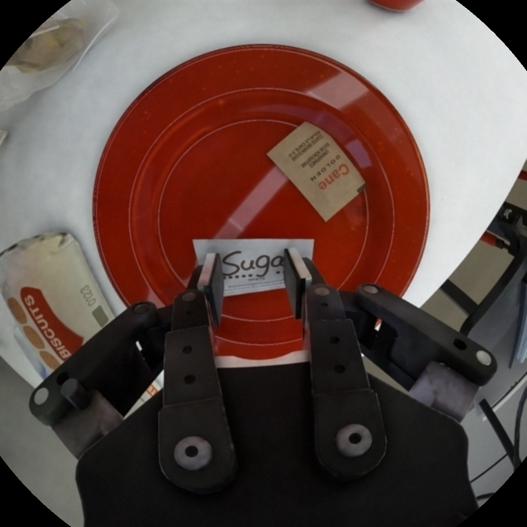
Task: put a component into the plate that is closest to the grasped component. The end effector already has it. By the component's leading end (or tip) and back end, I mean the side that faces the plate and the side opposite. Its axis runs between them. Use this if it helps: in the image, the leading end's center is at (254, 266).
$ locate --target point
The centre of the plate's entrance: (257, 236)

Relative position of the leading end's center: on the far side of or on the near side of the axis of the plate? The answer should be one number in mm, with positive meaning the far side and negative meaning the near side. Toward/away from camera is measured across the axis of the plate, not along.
10.5
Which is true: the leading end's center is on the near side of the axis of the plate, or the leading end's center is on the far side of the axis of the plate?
far side
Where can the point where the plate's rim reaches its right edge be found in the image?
(415, 238)
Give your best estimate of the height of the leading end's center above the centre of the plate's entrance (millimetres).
22.0 mm
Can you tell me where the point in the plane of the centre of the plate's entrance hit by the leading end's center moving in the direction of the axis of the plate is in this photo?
(254, 252)
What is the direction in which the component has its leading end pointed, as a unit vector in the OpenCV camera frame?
[-0.05, -0.61, 0.79]
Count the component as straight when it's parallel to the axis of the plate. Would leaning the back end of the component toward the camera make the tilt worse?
No
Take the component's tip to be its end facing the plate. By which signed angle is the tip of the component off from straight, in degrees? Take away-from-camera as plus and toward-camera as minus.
-12°
